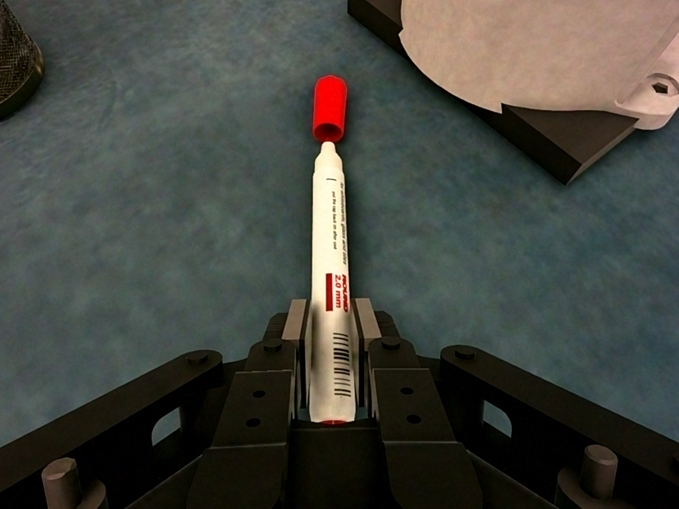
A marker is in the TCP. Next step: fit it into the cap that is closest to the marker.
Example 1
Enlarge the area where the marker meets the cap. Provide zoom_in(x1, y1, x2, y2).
zoom_in(280, 100, 380, 200)
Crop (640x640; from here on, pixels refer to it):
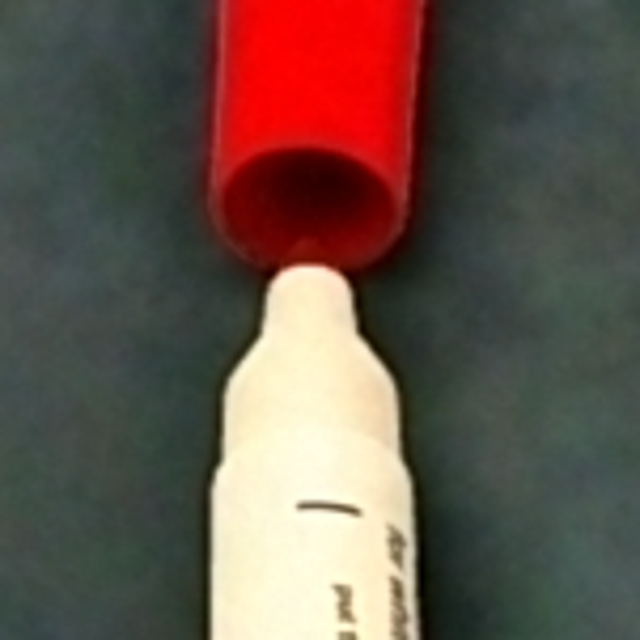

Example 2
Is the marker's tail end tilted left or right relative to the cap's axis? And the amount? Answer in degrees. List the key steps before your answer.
Leading end at (308, 243)
30 mm back along its center line: (313, 532)
If it were straight, that would be at (287, 556)
The difference has a component of 23.4 px right
At about 13.74 px/mm, that's 23.4 / 13.74 = 1.7 mm
Its tail end leans asin(1.7 / 30) = 3° that way, so its leading end points left
Final answer: 3° right

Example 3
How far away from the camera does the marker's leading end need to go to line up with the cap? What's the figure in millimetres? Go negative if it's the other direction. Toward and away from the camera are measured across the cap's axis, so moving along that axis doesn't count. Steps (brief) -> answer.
Leading end at (308, 243), cap at (308, 210)
Gap along the axis ≈ 3.5 mm
Pushed straight in, it lands at (310, 209)
Its miss has a component of 1.7 px toward the camera
Scale that way ≈ 8.98 px/mm
Offset = 1.7 / 8.98 = 0.2 mm
Final answer: 0.2

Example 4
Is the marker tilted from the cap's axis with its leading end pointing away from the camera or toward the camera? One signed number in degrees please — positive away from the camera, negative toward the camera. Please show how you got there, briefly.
If it were straight, the marker would be seen about 48° from end-on
It's seen about 42° from end-on
Its tail end leans 48 - 42 = 6° toward the camera, so its leading end points away from the camera
Final answer: 6
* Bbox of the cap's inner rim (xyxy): [224, 148, 392, 269]
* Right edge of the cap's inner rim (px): (392, 217)
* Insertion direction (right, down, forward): [0.04, -0.89, 0.46]
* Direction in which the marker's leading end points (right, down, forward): [-0.03, -0.84, 0.54]
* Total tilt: 6°
